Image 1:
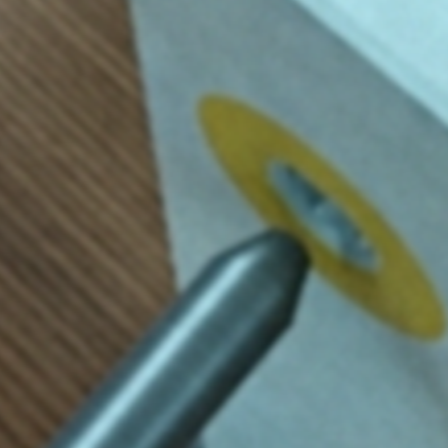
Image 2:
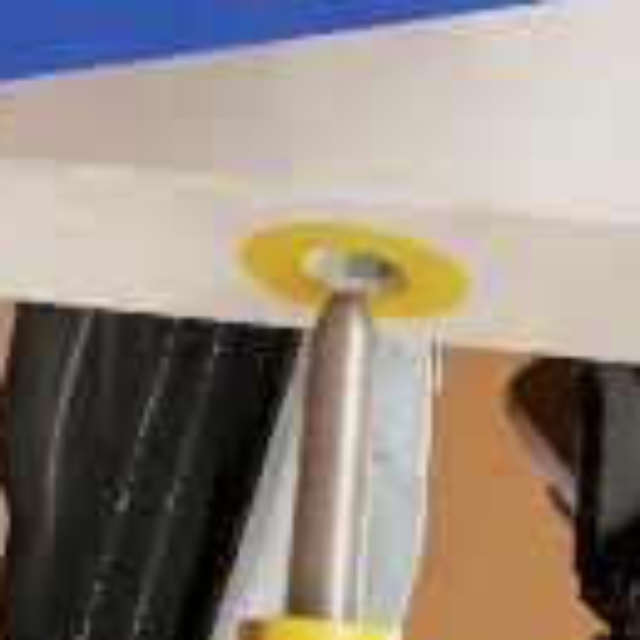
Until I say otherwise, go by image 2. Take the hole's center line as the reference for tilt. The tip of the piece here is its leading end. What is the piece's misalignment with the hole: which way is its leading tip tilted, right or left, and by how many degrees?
Left, 4 degrees

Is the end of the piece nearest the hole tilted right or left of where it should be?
left

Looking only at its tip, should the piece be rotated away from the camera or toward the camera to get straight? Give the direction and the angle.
Away from the camera, 3°

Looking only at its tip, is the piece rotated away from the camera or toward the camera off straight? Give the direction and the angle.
Toward the camera, 3°
